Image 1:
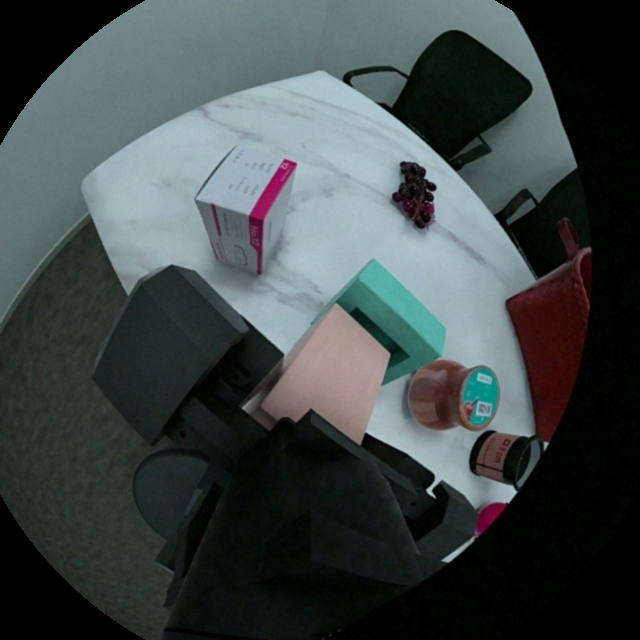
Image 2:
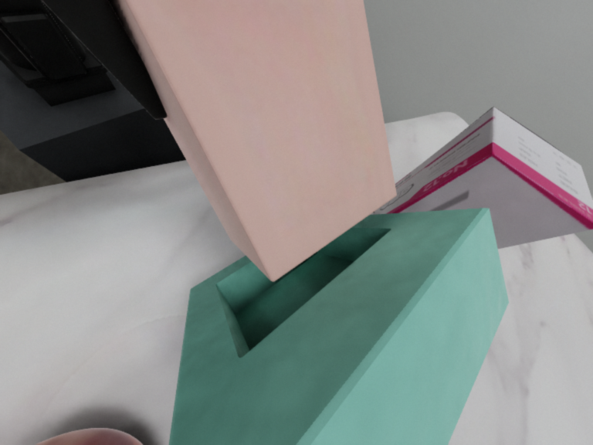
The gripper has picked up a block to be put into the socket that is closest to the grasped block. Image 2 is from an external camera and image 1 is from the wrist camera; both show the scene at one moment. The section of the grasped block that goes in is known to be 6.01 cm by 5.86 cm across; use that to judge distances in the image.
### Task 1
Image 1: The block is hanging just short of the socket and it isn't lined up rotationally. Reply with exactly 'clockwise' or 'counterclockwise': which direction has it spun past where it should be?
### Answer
clockwise
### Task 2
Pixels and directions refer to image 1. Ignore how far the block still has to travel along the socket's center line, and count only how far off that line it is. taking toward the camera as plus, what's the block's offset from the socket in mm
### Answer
+1 mm
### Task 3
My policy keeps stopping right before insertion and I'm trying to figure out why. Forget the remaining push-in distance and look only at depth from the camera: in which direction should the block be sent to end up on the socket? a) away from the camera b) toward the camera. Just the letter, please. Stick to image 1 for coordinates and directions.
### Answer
a
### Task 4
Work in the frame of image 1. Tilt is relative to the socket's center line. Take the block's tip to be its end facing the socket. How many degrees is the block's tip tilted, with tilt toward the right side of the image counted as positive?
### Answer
-2°
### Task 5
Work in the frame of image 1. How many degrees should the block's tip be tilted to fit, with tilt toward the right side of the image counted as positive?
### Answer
2°
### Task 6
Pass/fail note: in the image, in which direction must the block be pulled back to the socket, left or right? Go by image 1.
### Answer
Right
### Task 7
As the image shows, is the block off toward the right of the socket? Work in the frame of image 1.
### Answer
No
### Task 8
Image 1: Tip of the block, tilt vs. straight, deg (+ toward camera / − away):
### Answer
-8°
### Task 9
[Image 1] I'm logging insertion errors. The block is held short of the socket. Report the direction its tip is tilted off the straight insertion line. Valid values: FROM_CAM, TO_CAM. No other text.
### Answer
FROM_CAM
